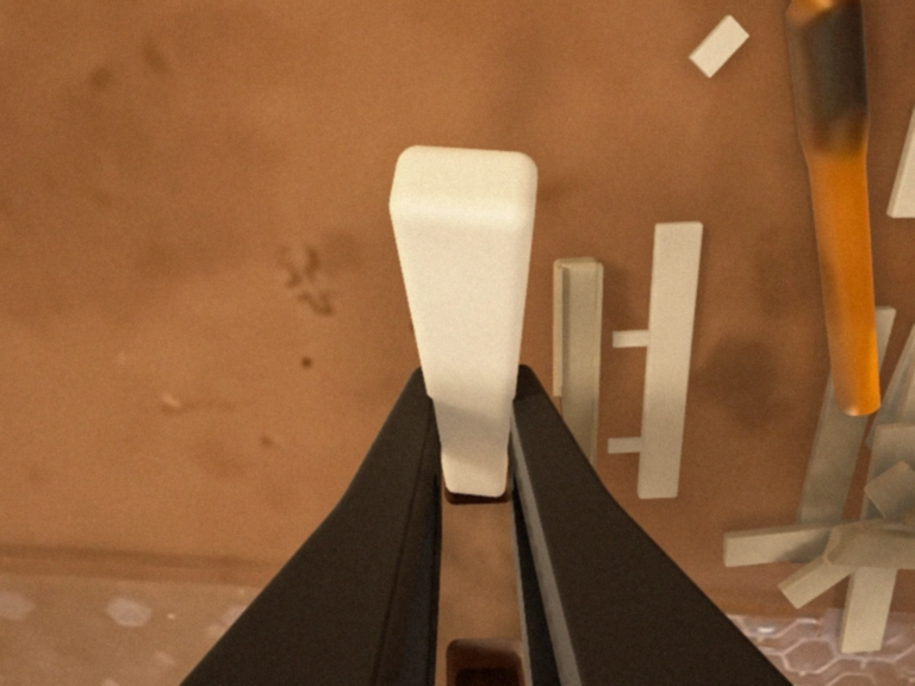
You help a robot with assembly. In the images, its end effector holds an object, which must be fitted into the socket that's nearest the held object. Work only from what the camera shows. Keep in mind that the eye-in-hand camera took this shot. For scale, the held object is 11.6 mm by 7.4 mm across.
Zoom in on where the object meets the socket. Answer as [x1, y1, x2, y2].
[410, 340, 620, 550]
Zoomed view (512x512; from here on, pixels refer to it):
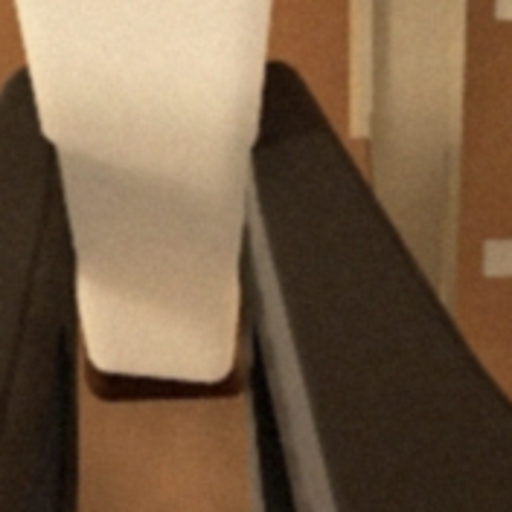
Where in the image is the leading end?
(162,336)
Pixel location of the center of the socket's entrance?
(168,343)
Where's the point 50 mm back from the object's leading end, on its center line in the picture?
(152,101)
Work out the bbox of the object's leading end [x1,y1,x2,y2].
[89, 289, 235, 385]
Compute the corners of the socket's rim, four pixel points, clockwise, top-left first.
(83,292), (248,286), (256,396), (84,402)
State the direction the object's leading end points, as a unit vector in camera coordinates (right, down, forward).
[0.04, 0.43, 0.90]
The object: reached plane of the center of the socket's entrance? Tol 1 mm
yes
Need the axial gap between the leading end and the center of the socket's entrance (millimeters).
1 mm
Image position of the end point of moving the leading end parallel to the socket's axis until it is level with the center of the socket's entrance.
(162,340)
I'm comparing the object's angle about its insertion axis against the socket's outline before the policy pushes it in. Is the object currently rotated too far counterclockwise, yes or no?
No.
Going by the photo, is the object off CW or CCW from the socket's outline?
It's off 8° CW.
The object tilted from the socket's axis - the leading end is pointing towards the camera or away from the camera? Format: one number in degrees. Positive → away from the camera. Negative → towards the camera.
8
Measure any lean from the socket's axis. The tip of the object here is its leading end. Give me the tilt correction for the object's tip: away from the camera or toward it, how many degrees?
Toward the camera, 8°
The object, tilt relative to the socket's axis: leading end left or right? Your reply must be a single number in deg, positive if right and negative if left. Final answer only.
0
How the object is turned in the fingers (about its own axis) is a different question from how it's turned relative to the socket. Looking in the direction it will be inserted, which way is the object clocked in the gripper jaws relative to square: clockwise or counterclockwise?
Clockwise
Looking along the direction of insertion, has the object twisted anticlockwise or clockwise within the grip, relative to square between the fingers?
clockwise
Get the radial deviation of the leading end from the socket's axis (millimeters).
1 mm
